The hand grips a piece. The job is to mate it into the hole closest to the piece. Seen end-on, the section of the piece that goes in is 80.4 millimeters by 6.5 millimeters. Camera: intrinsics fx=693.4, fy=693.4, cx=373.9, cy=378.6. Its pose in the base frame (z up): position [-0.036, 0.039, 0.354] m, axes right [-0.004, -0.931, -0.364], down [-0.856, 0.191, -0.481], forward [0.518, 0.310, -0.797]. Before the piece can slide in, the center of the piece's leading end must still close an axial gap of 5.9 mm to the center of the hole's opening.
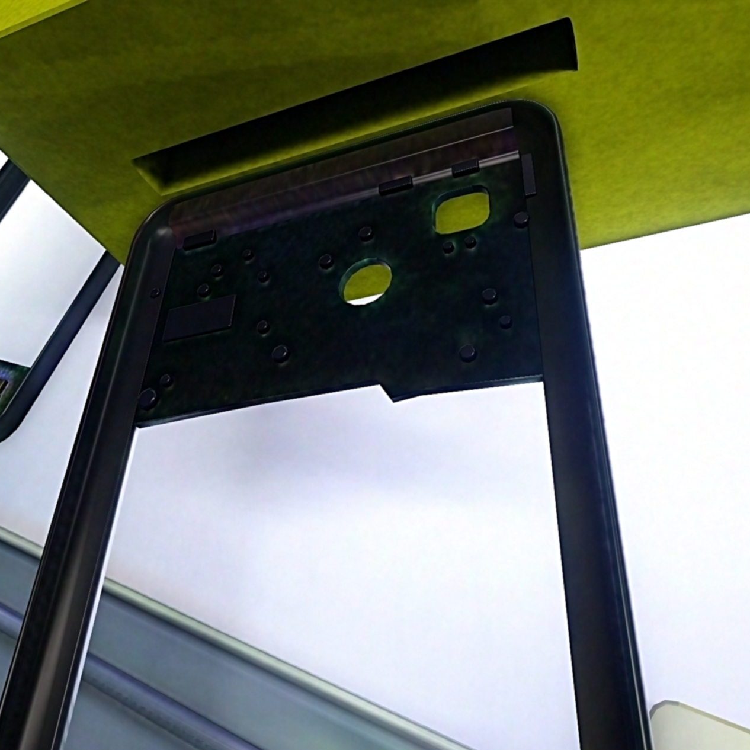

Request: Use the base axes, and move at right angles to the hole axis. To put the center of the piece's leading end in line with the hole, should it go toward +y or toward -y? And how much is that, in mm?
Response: -y, 2.4 mm
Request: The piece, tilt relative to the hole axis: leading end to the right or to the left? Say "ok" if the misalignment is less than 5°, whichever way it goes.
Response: ok
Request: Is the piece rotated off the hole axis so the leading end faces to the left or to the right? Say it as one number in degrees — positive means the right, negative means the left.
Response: 1
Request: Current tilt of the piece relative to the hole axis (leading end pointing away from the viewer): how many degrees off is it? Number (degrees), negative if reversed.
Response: 0
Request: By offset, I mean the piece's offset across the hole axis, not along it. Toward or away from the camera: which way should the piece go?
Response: Toward the camera
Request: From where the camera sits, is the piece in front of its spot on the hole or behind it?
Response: behind
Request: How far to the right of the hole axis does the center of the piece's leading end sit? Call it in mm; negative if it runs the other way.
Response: -0.1
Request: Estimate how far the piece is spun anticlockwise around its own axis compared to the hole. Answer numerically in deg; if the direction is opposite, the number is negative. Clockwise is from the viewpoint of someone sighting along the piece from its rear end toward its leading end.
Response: 0
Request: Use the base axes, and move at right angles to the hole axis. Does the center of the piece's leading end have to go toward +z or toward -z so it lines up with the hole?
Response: +z
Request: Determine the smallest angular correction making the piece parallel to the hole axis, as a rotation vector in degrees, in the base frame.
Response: [0, 0, 0]
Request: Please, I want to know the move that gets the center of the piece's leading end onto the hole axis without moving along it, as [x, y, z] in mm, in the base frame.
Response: [-0.1, -2.4, 4.3]
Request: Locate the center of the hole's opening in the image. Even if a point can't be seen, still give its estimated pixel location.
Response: (336, 118)
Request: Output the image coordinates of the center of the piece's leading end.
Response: (332, 163)
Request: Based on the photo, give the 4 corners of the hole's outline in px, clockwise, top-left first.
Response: (128, 160), (571, 15), (579, 70), (160, 196)
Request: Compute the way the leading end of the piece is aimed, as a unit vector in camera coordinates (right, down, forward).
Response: [0.04, -0.86, 0.51]
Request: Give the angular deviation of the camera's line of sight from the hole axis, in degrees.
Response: 39°
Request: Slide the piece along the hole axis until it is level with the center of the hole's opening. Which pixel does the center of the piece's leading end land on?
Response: (333, 140)
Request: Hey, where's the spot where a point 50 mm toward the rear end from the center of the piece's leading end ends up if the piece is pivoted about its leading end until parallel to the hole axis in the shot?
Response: (312, 405)
